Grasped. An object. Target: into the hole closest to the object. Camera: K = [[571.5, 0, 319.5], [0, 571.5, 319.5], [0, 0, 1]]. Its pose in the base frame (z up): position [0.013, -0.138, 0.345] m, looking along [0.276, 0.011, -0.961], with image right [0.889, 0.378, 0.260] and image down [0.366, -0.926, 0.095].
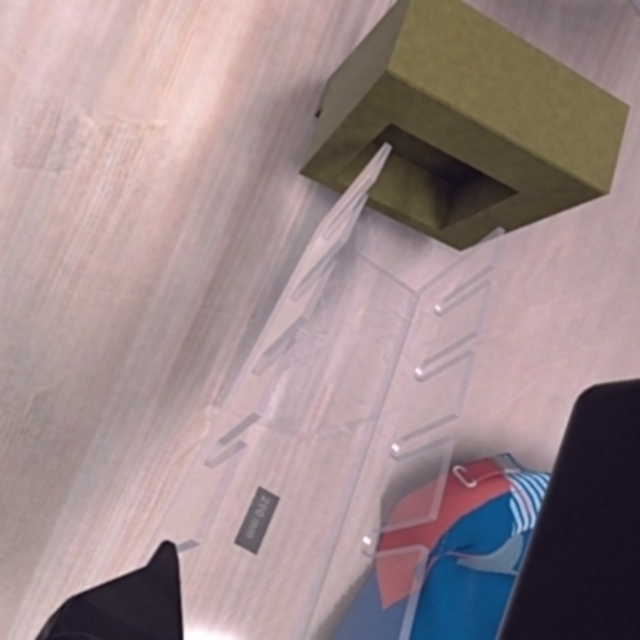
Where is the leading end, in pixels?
(403, 228)

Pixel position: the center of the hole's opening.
(418, 184)

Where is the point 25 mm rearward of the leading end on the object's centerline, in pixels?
(390, 262)

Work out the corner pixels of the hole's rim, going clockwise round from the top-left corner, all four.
(332, 178), (390, 122), (520, 192), (439, 231)

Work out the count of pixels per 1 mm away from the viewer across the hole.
1.0

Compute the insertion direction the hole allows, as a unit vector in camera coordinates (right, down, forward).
[0.31, -0.93, 0.21]

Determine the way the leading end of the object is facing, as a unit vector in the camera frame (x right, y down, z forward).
[0.34, -0.74, 0.58]

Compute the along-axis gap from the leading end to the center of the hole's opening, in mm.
23

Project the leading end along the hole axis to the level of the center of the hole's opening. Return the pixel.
(416, 187)

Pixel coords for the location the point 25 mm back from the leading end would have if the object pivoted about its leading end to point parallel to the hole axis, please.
(389, 274)

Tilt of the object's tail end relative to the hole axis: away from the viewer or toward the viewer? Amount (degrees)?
24° toward

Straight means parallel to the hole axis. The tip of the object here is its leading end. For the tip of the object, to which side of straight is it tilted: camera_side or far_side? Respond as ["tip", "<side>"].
["tip", "far_side"]

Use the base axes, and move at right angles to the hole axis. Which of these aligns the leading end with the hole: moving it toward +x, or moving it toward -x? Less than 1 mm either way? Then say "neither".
neither

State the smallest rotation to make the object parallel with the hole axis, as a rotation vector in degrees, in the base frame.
[21, 2, 11]

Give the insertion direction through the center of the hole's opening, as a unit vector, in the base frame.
[0.00, 0.98, -0.21]

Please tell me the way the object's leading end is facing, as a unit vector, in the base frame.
[0.20, 0.82, -0.54]

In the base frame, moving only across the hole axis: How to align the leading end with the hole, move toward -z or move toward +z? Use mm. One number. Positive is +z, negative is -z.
3

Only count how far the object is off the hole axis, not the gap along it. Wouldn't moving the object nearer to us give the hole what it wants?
Yes

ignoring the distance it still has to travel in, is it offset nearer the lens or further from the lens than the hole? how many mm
further from the lens, 3 mm

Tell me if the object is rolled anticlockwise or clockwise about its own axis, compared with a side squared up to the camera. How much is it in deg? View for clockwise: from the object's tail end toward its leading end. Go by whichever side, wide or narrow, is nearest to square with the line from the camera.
19° clockwise
